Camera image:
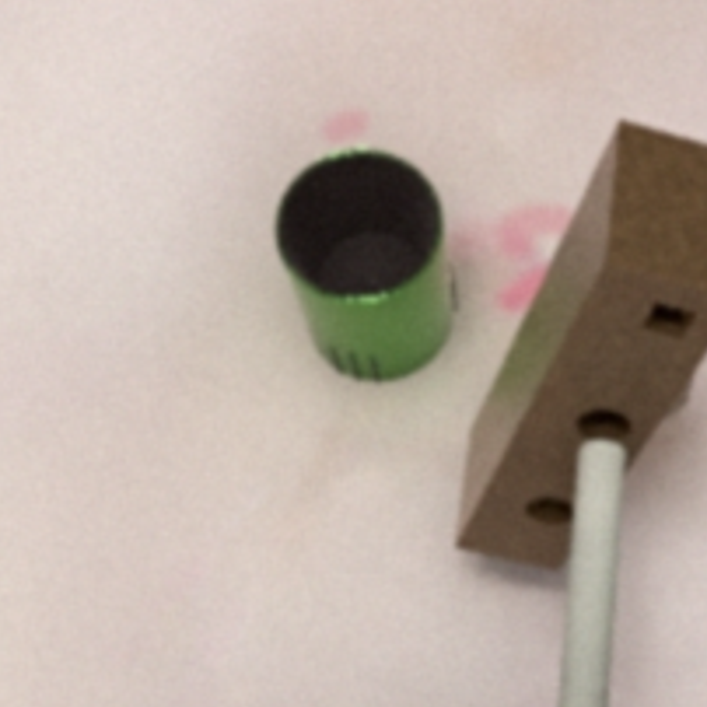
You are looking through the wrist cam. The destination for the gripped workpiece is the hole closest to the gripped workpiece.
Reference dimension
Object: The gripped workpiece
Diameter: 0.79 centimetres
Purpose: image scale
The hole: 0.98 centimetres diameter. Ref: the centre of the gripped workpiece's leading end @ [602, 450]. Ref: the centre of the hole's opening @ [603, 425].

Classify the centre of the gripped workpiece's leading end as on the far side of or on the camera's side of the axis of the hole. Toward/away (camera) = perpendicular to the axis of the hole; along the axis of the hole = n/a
camera's side

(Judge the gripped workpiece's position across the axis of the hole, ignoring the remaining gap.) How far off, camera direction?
2.9 mm too close to the camera.

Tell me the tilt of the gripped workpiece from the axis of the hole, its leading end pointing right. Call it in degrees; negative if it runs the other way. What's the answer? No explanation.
-1

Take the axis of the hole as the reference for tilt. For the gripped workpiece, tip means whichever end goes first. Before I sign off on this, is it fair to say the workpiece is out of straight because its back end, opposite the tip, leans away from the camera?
Yes

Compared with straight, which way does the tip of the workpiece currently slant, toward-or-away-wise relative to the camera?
Toward the camera
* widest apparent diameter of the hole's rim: 56 px
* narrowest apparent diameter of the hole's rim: 31 px
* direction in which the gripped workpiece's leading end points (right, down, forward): [0.09, -0.92, 0.39]
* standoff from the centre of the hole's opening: 6.9 mm
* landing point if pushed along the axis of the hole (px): [605, 416]
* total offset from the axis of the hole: 2.9 mm
